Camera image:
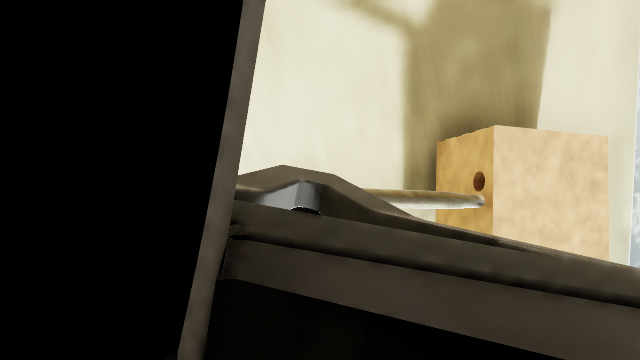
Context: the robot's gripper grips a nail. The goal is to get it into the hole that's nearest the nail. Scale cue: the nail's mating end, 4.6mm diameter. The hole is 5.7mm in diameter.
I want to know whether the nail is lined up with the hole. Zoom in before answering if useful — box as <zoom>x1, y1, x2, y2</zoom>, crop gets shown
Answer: <zoom>360, 110, 530, 280</zoom>
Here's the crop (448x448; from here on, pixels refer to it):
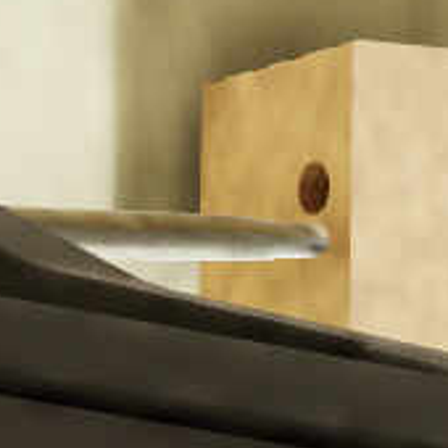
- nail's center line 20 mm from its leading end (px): x=161, y=235
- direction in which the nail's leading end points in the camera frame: [0.90, 0.04, 0.42]
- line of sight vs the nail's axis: 46°

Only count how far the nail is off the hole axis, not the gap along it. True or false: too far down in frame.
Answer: True

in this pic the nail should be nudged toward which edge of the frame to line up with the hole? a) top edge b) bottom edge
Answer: a
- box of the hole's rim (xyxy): [298, 161, 329, 215]
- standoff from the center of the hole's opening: 0.7 mm

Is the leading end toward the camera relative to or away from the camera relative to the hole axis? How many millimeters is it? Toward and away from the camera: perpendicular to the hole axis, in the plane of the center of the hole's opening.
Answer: 2.6 mm toward

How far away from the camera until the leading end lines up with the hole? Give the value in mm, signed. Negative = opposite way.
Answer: 2.6
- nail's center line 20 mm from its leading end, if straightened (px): x=141, y=231
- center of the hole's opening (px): x=313, y=188
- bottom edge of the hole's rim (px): x=311, y=215

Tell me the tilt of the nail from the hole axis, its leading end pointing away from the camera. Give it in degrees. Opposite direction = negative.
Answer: 10
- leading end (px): x=318, y=240
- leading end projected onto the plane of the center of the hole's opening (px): x=324, y=241
